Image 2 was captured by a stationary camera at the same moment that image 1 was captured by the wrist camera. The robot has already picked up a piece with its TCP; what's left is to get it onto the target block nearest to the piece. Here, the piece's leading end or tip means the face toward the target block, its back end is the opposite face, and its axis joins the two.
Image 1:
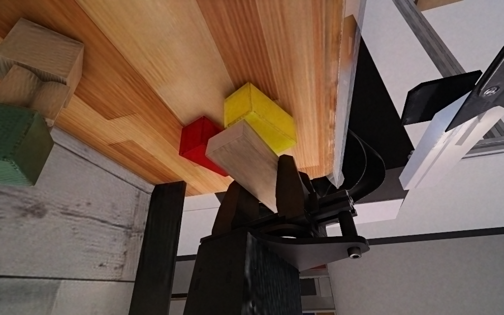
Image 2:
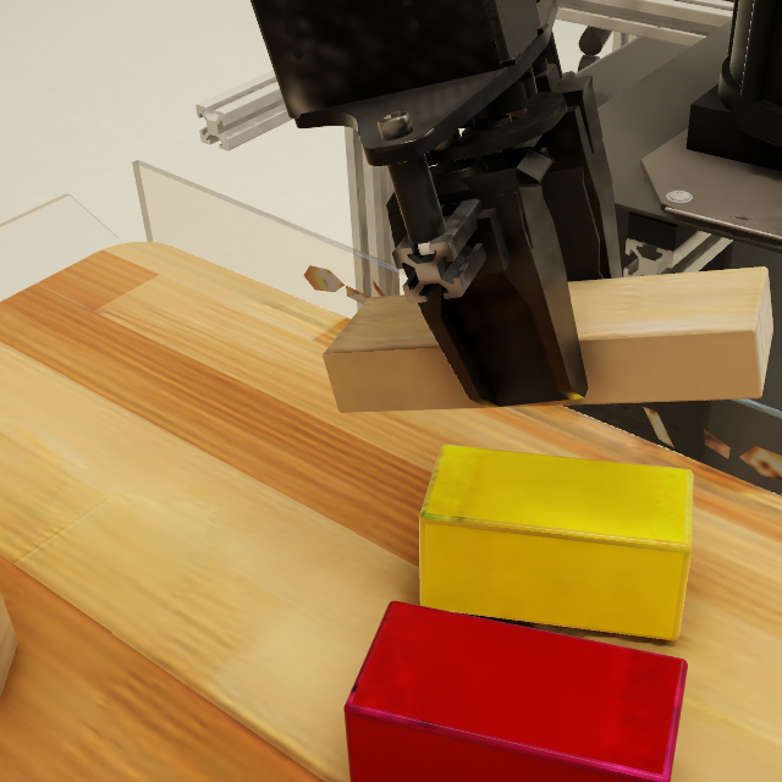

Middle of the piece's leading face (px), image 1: x=266, y=168
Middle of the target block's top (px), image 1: x=263, y=137
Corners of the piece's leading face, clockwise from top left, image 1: x=208, y=138, x=244, y=117, x=311, y=192, x=280, y=203
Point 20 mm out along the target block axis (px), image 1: x=265, y=159
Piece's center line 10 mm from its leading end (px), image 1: x=266, y=180
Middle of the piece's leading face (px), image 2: x=550, y=373
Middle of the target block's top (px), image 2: x=558, y=491
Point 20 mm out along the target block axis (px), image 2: x=562, y=420
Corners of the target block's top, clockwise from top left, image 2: x=440, y=439, x=695, y=465, x=693, y=549, x=416, y=517
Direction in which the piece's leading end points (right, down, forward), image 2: [0.23, 0.87, 0.44]
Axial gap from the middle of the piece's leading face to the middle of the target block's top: 30.4 mm
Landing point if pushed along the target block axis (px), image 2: x=546, y=482
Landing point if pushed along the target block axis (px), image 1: x=263, y=134
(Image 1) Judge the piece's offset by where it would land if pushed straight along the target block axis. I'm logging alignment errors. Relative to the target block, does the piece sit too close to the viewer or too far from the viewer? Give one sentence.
It sits too close to the viewer.
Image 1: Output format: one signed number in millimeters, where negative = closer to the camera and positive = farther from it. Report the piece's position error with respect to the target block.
-4.0
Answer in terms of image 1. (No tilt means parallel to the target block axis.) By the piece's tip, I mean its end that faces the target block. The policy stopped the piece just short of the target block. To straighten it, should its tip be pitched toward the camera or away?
Its tip should be pitched toward the camera.
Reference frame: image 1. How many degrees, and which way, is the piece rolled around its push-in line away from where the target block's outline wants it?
6° clockwise.
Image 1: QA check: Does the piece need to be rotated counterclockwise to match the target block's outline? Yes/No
Yes
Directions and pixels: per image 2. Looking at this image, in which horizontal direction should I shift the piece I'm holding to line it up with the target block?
To the right.
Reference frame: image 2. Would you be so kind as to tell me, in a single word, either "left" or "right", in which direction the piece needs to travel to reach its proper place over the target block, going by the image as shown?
right
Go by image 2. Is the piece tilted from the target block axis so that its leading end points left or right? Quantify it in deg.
12° right
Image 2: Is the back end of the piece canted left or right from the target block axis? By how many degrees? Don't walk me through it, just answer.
12° left
